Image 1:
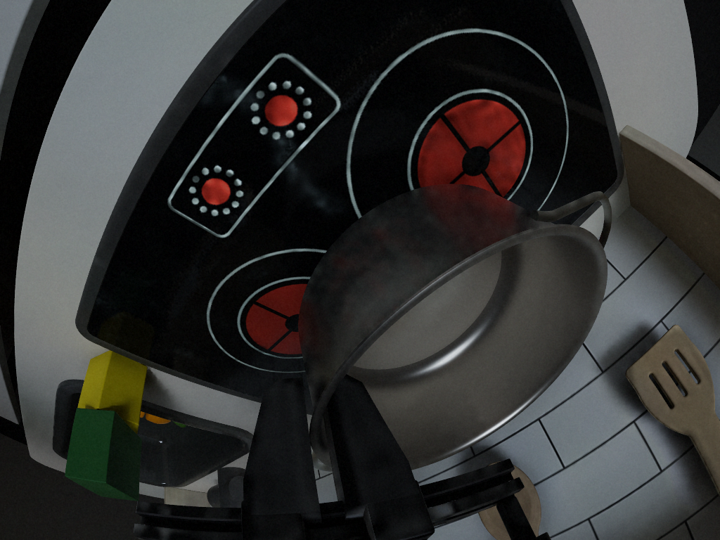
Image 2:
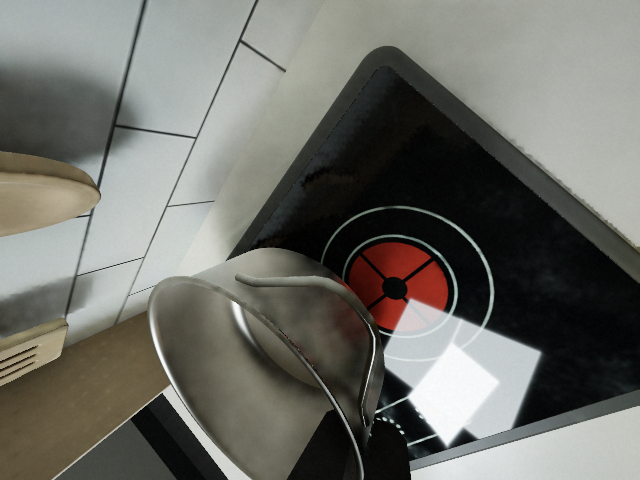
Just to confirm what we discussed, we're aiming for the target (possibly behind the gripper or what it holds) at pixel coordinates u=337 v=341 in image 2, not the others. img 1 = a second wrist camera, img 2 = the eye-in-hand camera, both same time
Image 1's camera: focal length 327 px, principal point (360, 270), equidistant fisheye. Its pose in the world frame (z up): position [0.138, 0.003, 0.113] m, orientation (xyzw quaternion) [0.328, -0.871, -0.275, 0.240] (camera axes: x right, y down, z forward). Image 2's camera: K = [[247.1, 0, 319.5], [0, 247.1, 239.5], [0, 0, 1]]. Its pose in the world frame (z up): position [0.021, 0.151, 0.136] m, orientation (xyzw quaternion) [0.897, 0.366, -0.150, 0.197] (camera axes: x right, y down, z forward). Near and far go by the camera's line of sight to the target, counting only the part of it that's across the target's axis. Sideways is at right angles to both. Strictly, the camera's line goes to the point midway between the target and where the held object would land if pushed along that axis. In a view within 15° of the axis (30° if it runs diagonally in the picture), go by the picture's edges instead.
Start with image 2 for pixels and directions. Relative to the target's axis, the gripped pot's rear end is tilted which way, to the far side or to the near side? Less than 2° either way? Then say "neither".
Far side
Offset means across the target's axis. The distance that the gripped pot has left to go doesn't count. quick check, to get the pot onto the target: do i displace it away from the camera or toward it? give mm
away from the camera, 6.1 mm
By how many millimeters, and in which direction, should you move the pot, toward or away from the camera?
6.1 mm away from the camera
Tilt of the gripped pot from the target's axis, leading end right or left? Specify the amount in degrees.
Right, 1°
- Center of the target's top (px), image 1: (373, 244)
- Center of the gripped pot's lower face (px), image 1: (419, 297)
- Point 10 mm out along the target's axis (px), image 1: (379, 258)
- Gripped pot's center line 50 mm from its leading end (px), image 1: (483, 382)
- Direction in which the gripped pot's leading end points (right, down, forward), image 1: [-0.33, -0.54, 0.78]
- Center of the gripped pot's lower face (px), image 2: (298, 327)
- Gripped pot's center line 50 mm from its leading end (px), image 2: (236, 397)
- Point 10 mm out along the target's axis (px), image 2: (331, 351)
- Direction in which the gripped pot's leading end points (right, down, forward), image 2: [0.49, -0.34, 0.80]
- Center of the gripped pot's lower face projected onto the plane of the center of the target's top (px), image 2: (311, 312)
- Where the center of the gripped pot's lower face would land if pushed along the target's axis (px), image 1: (405, 271)
